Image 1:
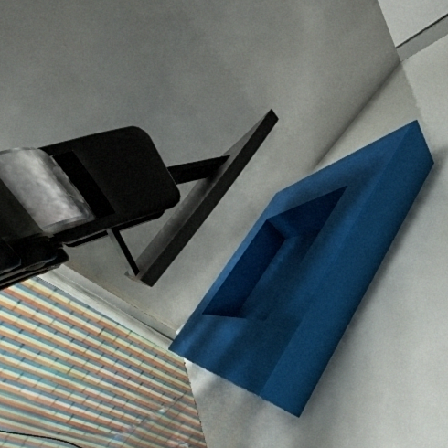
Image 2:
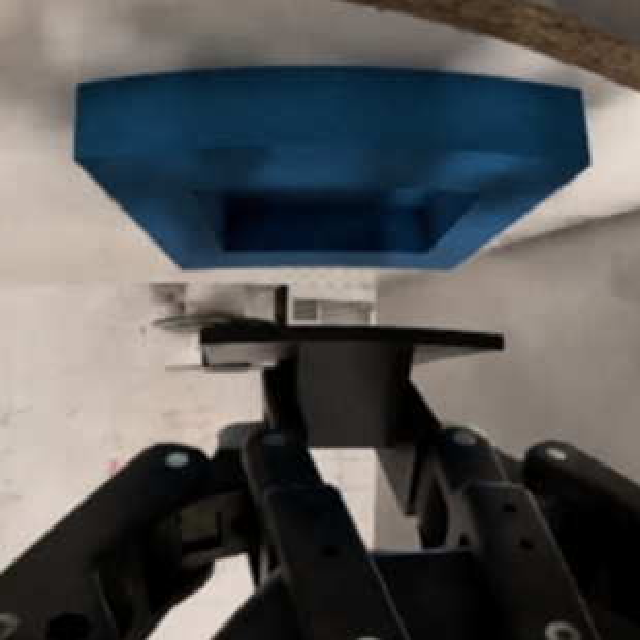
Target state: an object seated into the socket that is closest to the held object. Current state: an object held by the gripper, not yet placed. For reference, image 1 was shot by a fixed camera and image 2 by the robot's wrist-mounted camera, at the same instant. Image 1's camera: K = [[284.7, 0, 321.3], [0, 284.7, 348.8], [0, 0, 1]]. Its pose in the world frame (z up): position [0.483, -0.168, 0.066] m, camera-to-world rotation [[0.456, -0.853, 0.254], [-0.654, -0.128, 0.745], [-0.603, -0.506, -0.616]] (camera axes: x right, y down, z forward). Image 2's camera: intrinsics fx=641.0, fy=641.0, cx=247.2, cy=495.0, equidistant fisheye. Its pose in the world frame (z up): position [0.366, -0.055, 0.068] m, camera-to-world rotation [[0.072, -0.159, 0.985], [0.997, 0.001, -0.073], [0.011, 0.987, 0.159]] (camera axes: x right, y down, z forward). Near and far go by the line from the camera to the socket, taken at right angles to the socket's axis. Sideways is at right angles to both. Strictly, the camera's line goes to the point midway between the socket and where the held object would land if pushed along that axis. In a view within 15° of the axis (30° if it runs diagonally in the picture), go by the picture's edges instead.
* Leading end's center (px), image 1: (194,215)
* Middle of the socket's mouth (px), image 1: (266,257)
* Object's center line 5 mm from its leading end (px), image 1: (183,205)
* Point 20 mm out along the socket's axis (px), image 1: (232,224)
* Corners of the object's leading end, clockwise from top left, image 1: (217,172), (282,121), (155,290), (133,281)
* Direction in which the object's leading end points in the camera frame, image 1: [0.61, 0.49, 0.62]
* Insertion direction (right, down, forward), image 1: [0.60, 0.51, 0.62]
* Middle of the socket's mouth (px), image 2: (331,224)
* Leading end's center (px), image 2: (332,339)
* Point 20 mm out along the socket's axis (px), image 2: (333,294)
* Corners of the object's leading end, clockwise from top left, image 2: (199,322), (504,330), (415,352), (207,350)
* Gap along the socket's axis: 33.2 mm
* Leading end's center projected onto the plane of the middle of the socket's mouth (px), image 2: (330,215)
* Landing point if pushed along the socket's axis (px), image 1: (257,272)

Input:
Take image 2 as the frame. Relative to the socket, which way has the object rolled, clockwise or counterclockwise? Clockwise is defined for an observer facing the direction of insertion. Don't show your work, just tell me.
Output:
Clockwise

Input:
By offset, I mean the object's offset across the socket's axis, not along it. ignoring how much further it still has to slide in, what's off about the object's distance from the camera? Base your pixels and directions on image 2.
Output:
it's too close

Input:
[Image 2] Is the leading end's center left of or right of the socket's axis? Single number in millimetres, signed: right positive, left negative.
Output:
-0.5

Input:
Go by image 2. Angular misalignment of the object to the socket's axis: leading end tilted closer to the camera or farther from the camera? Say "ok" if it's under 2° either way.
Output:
ok

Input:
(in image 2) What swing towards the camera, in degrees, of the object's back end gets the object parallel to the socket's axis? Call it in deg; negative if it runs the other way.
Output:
-1
